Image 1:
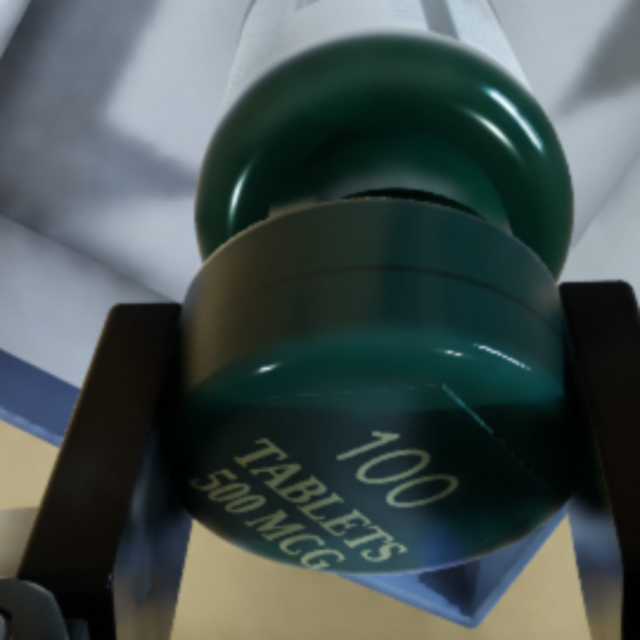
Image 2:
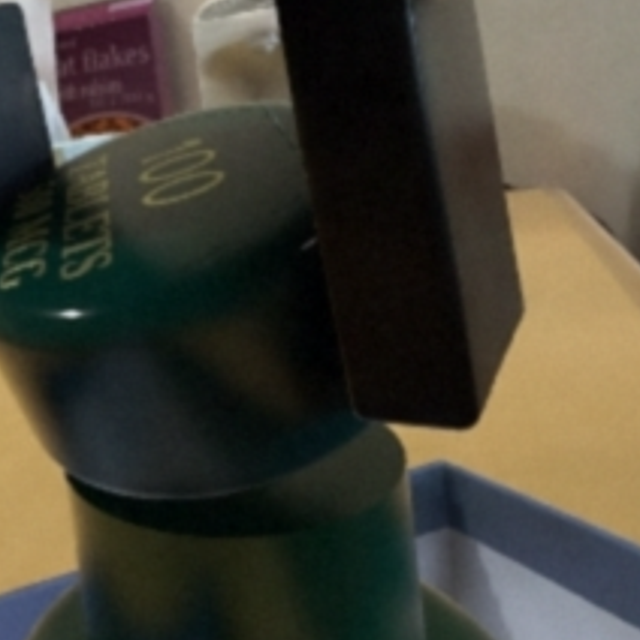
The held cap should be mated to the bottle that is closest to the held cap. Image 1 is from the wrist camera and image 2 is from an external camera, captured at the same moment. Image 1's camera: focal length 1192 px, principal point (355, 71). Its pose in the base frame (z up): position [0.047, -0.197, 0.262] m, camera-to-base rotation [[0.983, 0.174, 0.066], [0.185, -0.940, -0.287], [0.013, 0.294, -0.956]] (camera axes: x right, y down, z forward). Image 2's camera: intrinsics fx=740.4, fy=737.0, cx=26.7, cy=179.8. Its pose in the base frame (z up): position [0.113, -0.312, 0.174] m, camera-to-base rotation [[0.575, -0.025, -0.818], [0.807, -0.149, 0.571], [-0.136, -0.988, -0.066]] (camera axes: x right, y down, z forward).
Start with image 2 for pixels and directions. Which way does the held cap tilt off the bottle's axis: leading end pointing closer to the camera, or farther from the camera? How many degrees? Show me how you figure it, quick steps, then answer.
If it were straight, the held cap would be seen about 73° from end-on
It's seen about 54° from end-on
Its rear end leans 73 - 54 = 19° closer to the camera, so its leading end points farther from the camera
Answer: Farther, 19°

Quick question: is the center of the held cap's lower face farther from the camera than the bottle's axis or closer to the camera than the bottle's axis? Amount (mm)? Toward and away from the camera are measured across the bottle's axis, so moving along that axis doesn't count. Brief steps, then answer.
Image 2: leading end at (209, 342), bottle at (224, 446)
Image 1: leading end at (371, 325), bottle at (392, 315)
Let g be the gap along the axis, d the offset away from image 2's camera, and s the offset to the right in image 2
s ≈ -0.2 mm
In image 2 it looks 9.9 mm out along the axis: 0.91 g + 0.42 d = 9.9
In image 1 it looks 0.8 mm out along the axis: 0.48 g - 0.78 d - 0.4 s = 0.8
Solving: g = 8.8 mm, d = 4.5 mm
Answer: Farther, 4.5 mm

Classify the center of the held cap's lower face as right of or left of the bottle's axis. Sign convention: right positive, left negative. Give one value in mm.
-0.2
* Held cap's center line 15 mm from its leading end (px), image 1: (374, 453)
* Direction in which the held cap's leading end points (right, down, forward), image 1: [-0.01, -0.64, 0.76]
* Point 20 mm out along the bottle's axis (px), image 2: (199, 240)
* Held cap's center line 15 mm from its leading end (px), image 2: (159, 217)
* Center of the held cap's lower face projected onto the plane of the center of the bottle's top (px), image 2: (219, 426)
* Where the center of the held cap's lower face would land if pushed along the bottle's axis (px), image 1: (369, 285)
